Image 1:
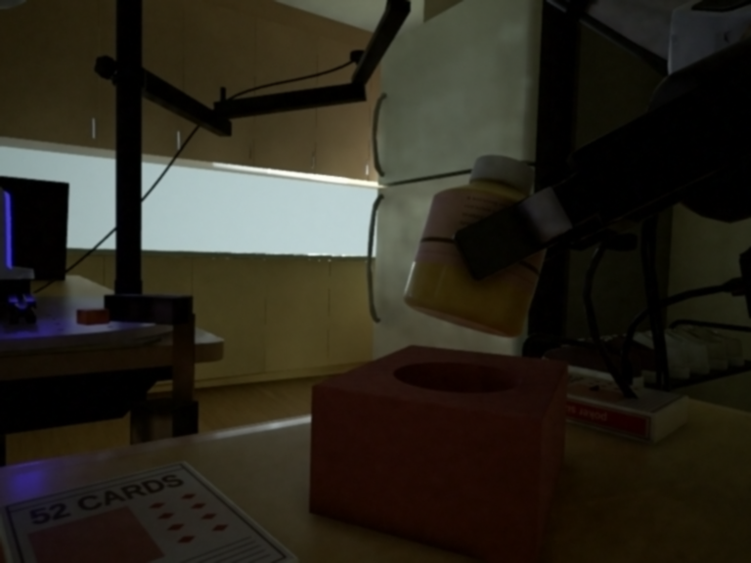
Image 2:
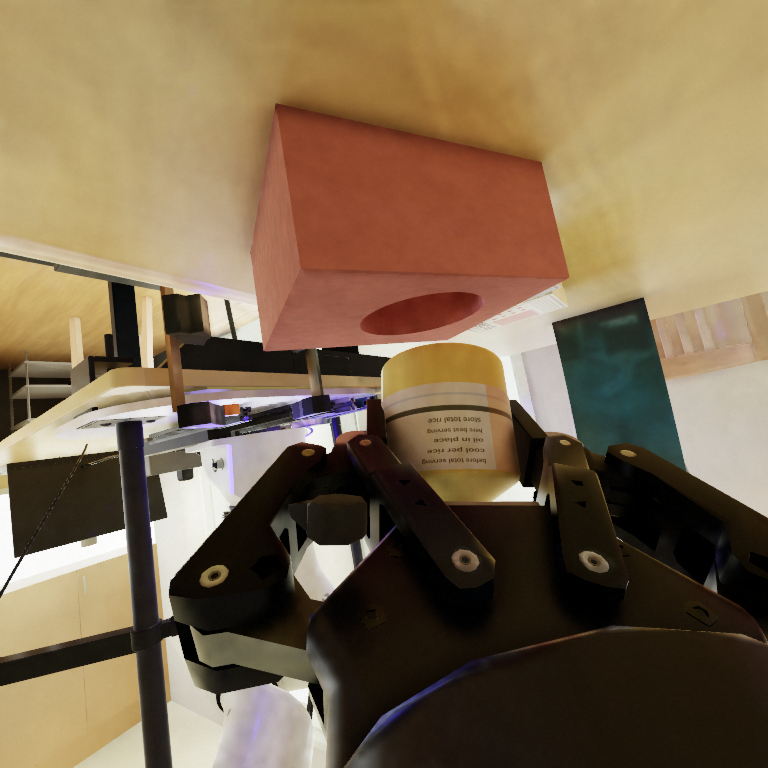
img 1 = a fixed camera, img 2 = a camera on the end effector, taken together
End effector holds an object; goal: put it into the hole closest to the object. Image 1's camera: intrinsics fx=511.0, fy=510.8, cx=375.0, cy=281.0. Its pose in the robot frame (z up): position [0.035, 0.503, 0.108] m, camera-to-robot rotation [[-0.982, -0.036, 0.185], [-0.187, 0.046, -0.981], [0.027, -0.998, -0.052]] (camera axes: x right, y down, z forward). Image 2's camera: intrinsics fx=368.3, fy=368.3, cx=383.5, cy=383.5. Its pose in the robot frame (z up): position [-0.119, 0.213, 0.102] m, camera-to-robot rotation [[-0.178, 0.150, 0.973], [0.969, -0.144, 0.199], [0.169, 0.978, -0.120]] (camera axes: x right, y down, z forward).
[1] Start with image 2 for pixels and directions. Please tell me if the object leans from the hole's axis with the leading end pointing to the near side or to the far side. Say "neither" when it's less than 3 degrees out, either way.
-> Far side

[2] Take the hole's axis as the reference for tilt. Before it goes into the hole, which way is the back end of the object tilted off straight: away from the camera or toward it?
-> The back end is tilted 17° toward the camera.

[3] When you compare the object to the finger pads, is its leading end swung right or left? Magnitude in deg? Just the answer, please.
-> 1 degree left

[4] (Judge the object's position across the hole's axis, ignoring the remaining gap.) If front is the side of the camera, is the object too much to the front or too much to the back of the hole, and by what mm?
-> Too much to the back, 0.9 mm.

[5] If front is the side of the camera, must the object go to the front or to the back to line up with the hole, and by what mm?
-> To the front, 0.9 mm.

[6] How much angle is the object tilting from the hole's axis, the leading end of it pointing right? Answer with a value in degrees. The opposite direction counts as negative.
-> 6

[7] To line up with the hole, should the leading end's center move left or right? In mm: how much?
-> 4.1 mm left

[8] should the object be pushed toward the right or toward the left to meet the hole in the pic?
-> toward the left
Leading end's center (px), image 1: [459, 322]
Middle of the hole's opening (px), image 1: [456, 375]
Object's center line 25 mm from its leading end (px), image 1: [475, 269]
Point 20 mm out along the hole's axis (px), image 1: [457, 332]
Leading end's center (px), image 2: [440, 367]
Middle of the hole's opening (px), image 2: [421, 316]
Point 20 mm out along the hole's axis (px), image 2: [429, 358]
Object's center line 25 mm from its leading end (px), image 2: [444, 419]
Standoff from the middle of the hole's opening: 25.2 mm
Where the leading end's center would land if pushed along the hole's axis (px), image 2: [430, 315]
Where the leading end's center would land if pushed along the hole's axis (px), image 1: [457, 378]

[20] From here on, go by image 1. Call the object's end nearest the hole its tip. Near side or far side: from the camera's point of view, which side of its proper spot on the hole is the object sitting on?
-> Near side

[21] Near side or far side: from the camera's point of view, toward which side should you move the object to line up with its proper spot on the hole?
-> Far side
